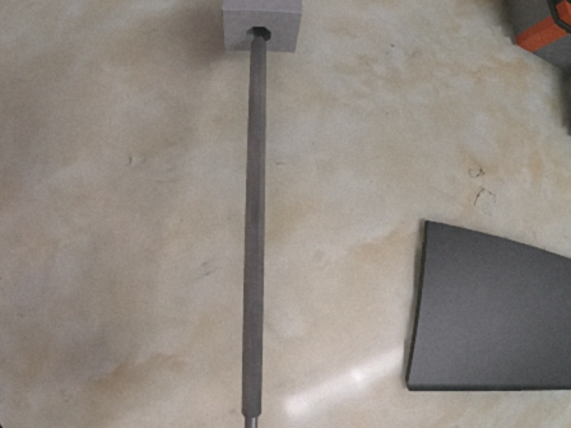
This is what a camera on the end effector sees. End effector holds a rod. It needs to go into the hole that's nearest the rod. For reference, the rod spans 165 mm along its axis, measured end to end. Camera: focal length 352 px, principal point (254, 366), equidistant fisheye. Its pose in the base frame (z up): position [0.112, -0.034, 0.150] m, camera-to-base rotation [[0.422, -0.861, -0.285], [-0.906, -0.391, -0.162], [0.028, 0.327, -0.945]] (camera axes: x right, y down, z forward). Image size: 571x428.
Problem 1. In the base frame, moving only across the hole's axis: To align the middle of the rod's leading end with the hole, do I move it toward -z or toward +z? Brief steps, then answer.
Move to the right ≈ -0.1 mm, along [0.40, -0.92, 0.02]
Move further from the camera ≈ 1.8 mm, along [-0.21, -0.12, -0.97]
z: -0.1 × 0.02 + 1.8 × -0.97 = -1.7 mm
So: -z

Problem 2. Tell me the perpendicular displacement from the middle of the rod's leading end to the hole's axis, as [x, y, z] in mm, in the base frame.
[-0.4, -0.1, -1.8]

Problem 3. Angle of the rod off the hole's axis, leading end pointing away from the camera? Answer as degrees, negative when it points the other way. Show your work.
If it were straight, the rod would be seen about 41° from end-on
It's seen about 41° from end-on
Its tail end leans 41 - 41 = 0°
So: 0

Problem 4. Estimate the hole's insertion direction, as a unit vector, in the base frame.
[0.89, 0.38, -0.24]

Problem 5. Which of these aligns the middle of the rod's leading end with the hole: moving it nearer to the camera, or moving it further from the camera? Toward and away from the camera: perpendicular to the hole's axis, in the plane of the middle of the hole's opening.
further

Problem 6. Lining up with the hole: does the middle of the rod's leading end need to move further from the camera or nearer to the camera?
further

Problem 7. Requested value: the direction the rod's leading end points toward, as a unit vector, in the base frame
[0.89, 0.39, -0.25]

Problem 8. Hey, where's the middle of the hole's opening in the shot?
(258, 34)

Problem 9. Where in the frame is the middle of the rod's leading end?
(258, 37)

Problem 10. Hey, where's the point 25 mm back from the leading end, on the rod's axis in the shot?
(257, 87)

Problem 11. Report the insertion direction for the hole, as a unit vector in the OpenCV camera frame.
[0.02, -1.00, -0.09]

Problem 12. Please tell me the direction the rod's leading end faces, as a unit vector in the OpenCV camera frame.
[0.02, -1.00, -0.08]

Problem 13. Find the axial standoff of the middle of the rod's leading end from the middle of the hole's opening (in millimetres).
3.6

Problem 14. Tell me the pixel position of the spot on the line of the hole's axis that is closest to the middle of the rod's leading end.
(258, 41)

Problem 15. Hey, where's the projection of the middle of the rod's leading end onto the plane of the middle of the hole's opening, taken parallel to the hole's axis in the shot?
(258, 31)

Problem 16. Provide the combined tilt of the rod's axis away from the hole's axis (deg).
1
